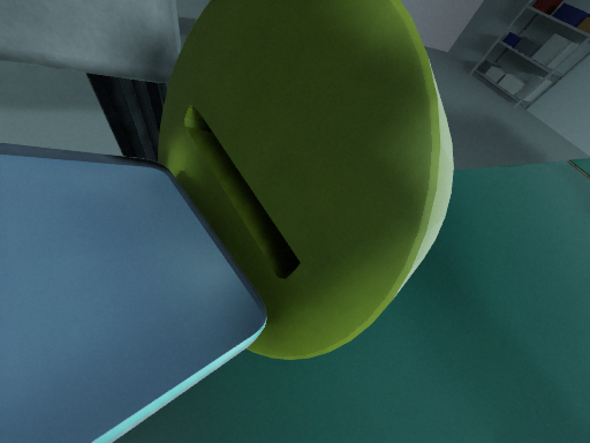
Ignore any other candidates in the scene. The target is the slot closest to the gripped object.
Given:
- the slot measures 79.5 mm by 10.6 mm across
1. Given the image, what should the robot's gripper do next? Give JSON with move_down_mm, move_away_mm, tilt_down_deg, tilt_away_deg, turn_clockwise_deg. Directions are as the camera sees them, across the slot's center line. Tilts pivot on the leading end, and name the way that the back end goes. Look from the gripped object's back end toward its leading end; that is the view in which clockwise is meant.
{"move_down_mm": -17.4, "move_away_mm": -3.4, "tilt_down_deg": -1, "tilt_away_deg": 1, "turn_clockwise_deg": 8}
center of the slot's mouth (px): (229, 178)
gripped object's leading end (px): (207, 229)
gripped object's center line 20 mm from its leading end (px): (139, 239)
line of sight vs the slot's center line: 54.3 deg
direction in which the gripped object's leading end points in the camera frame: [0.60, -0.10, 0.79]
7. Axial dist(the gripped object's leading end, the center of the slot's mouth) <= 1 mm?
no
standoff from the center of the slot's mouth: 7.7 mm
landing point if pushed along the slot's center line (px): (226, 227)
